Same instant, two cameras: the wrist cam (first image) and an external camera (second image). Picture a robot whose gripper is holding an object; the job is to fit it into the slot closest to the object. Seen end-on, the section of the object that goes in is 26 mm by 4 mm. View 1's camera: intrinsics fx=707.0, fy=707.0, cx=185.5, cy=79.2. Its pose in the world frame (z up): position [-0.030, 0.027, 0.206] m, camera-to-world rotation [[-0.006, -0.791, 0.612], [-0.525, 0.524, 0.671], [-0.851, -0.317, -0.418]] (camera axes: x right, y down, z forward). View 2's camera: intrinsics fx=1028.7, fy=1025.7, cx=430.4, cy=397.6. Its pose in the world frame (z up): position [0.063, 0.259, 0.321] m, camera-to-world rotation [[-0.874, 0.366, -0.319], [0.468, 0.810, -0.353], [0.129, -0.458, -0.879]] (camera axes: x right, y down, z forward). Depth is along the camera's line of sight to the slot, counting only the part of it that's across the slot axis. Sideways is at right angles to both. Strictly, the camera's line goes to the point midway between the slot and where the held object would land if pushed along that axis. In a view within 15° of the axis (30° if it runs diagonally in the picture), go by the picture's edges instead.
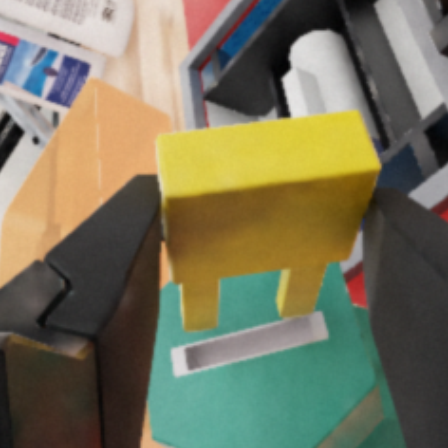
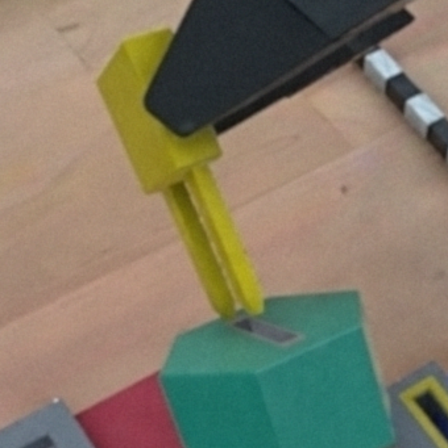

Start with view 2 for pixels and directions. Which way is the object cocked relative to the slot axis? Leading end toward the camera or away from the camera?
Toward
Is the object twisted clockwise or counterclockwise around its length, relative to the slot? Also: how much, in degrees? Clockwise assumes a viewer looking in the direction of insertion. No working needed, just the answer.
Clockwise, 1°
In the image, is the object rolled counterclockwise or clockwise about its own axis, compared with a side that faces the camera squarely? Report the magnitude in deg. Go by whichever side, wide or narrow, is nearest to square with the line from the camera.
Counterclockwise, 18°
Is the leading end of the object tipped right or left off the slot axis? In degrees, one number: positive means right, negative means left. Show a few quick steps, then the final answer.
Leading end at (243,316)
50 mm back along its center line: (151,102)
If it were straight, that would be at (170,93)
The difference has a component of 21.7 px left
At about 4.81 px/mm, that's 21.7 / 4.81 = 4.5 mm
Its tail end leans asin(4.5 / 50) = 5° that way, so its leading end points right
Answer: 5
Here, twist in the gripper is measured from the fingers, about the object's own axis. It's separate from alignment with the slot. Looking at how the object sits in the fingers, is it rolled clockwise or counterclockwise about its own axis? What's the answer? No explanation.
Counterclockwise
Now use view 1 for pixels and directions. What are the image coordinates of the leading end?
(246,320)
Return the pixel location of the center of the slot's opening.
(248,343)
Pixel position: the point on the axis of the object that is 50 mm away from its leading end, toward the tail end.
(261,191)
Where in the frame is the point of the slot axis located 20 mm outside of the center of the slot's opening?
(227,310)
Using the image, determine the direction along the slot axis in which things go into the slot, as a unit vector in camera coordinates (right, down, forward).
[0.26, 0.59, 0.77]
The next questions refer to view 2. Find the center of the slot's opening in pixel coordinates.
(263,329)
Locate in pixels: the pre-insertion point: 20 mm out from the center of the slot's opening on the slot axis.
(236,246)
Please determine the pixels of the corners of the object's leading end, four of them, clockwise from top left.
(222,322), (231,318), (266,310), (256,315)
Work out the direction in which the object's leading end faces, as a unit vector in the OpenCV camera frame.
[0.36, 0.91, 0.19]
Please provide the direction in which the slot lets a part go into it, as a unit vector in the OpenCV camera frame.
[0.23, 0.89, 0.40]
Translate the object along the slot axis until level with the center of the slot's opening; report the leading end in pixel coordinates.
(248,334)
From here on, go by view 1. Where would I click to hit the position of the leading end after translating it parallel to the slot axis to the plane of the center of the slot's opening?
(250,327)
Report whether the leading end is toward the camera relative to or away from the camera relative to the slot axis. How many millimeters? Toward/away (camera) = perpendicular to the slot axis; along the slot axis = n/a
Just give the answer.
Away, 2.6 mm
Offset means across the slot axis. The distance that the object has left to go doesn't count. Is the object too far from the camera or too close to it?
Too far from the camera, by 2.6 mm.
